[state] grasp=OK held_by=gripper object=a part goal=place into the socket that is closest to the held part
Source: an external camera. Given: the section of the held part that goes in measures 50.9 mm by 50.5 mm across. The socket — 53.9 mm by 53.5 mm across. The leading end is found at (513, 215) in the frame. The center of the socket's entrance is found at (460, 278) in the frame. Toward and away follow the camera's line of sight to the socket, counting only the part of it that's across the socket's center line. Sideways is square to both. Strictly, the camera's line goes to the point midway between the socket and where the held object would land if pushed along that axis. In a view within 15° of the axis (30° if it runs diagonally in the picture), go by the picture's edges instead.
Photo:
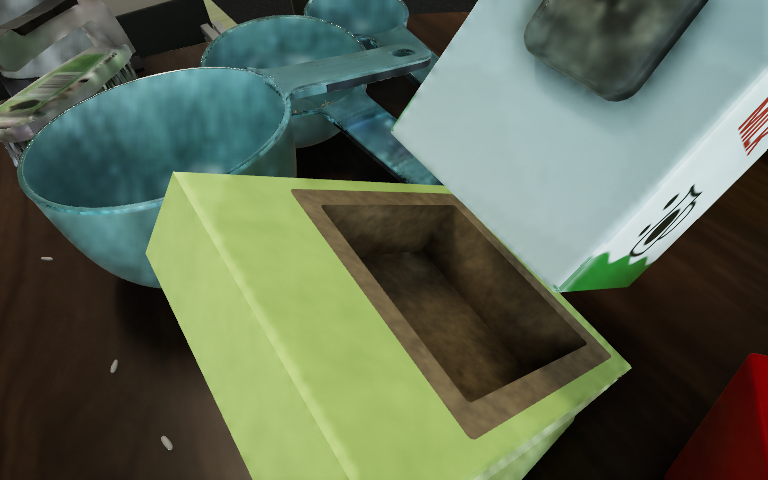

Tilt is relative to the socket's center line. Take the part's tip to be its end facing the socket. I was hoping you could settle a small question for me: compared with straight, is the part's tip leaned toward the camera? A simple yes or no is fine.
Yes

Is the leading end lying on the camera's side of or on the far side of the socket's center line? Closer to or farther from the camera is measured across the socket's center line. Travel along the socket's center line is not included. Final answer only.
far side

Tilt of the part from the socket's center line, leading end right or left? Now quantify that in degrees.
left, 1°
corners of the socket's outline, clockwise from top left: (318, 204), (455, 205), (588, 344), (469, 403)
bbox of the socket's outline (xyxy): [318, 204, 588, 403]
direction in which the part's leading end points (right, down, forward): [-0.54, 0.75, 0.38]
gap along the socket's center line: 18 mm
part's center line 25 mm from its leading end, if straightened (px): (585, 125)
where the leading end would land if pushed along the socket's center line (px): (471, 268)
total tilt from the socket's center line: 8°
